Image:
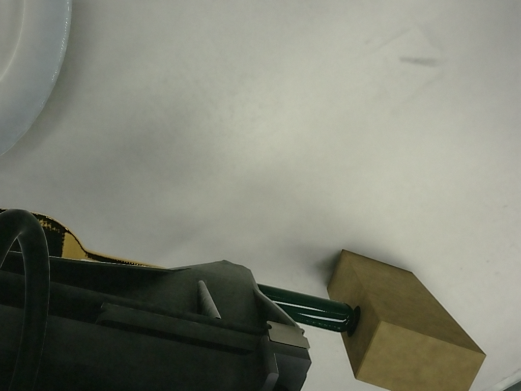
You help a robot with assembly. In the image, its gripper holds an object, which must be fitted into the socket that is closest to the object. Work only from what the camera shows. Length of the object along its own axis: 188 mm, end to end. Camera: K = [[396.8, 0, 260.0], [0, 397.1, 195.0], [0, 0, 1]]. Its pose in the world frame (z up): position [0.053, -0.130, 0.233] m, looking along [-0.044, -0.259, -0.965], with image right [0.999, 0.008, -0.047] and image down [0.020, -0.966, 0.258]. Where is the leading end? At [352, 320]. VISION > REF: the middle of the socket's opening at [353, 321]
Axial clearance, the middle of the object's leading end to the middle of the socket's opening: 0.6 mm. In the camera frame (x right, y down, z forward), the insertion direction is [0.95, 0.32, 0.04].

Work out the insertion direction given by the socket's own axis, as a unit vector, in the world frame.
[0.95, -0.31, 0.00]

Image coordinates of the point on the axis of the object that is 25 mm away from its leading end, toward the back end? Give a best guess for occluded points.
[304, 308]

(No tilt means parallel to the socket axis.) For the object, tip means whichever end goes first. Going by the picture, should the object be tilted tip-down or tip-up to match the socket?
tip-down

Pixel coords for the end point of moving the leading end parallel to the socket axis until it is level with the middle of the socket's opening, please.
[353, 320]

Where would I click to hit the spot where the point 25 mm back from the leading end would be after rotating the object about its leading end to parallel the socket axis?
[302, 304]

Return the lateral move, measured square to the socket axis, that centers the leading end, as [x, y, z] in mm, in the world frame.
[-0.1, -0.2, 0.1]

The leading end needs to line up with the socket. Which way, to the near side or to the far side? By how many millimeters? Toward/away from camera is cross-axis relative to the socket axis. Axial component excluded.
0.0 mm

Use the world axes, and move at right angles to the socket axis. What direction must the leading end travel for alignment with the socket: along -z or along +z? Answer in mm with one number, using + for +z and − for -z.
+0.1

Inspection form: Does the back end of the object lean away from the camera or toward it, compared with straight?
The back end leans 9° toward the camera.

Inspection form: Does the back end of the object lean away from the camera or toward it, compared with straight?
The back end leans 9° toward the camera.
